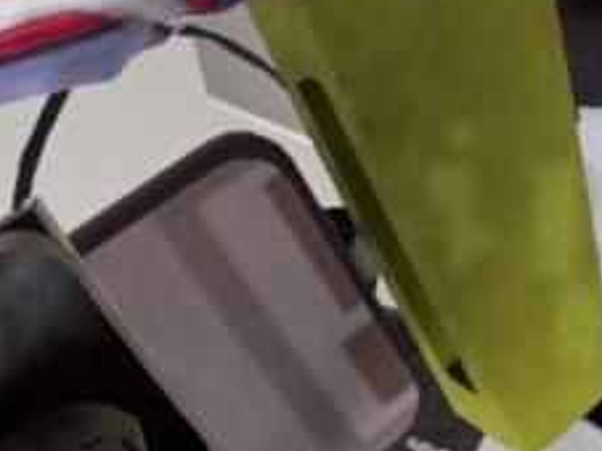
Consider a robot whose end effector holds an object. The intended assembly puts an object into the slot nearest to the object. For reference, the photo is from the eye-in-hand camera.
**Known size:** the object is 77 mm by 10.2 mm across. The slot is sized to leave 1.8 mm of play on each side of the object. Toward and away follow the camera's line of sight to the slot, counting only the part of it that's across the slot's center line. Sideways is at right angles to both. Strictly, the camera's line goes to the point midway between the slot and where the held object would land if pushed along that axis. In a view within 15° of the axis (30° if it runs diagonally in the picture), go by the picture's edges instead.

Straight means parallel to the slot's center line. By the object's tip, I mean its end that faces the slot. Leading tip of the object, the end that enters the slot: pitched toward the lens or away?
Toward the lens
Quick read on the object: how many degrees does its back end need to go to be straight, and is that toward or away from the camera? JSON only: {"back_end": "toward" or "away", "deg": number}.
{"back_end": "toward", "deg": 2.1}
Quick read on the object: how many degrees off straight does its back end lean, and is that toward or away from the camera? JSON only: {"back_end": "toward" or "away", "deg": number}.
{"back_end": "away", "deg": 2.1}
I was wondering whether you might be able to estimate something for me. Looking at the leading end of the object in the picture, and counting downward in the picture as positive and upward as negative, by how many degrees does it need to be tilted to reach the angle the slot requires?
+1.8°
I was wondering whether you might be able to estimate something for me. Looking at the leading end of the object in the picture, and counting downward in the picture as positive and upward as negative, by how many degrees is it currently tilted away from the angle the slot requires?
-1.8°
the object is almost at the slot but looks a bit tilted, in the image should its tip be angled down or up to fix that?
its tip should be angled down.
